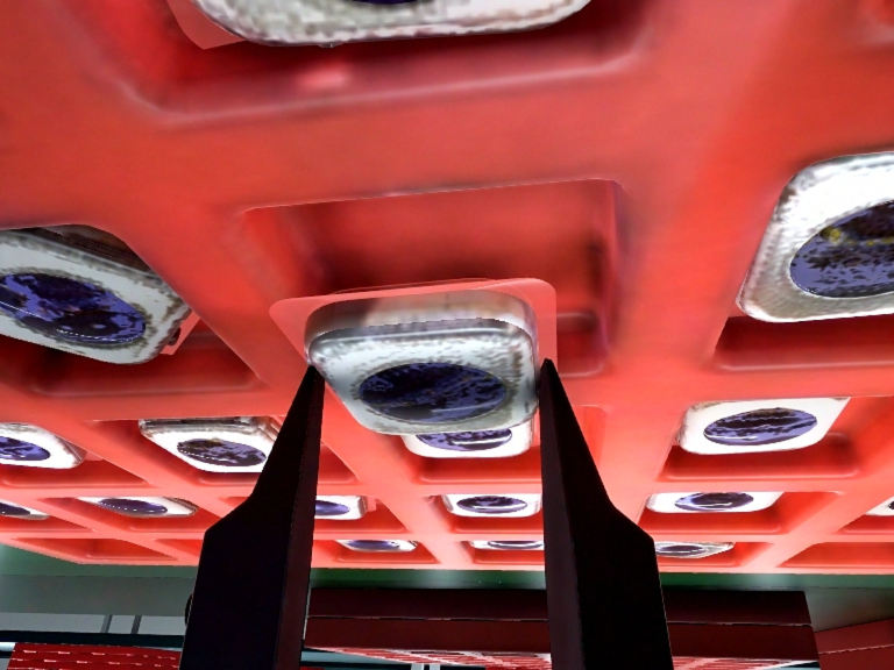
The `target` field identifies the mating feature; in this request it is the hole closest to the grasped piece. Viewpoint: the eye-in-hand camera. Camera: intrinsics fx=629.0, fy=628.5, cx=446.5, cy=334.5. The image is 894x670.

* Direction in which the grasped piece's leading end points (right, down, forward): [0.00, -0.87, 0.49]

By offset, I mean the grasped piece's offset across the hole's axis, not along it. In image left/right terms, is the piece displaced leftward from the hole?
Yes

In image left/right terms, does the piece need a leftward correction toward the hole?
No

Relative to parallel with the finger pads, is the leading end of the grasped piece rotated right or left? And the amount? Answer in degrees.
0 degrees
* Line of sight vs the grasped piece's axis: 62 degrees

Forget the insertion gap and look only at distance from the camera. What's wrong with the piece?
Too far from the camera.

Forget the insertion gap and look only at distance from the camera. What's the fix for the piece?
Move it toward the camera.
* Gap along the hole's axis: 1.5 mm
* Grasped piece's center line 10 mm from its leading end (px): [433, 395]

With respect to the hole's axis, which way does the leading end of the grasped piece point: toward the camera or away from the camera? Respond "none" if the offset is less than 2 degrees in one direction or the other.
none
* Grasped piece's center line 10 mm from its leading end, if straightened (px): [431, 395]
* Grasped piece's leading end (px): [433, 346]

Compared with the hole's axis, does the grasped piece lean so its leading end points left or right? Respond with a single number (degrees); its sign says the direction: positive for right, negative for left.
-2

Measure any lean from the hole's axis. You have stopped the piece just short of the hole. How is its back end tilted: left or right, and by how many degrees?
Right, 2°
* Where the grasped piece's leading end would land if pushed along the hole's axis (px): [434, 338]
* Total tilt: 2 degrees
